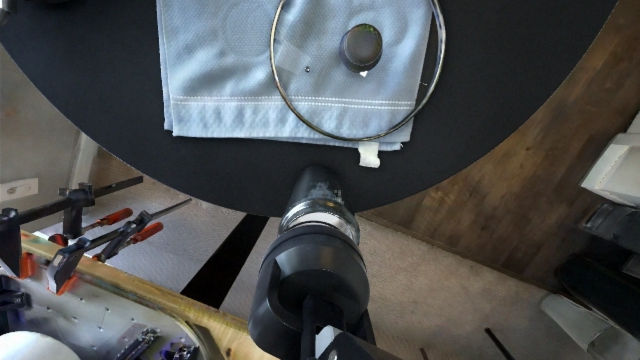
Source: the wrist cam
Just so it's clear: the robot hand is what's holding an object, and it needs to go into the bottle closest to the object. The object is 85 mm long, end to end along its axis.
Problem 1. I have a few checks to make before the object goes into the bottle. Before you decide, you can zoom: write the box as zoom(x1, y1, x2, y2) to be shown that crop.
zoom(240, 170, 380, 310)
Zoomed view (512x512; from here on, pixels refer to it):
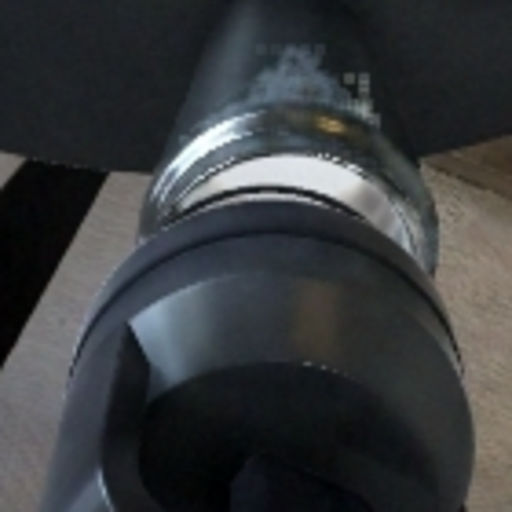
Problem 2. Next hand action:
Tilt the object's back end 2 degrees left, pivoting on its leading end. Move the object 5 mm right and 4 mm to the far side. Then slide it straight in.
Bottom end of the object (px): [266, 319]
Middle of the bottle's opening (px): [288, 282]
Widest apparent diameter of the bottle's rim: 268 px
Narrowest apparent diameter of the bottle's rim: 239 px
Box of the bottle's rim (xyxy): [154, 157, 422, 399]
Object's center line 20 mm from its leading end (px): [266, 373]
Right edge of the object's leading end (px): [411, 319]
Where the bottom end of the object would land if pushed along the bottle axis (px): [268, 268]
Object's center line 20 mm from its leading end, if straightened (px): [263, 373]
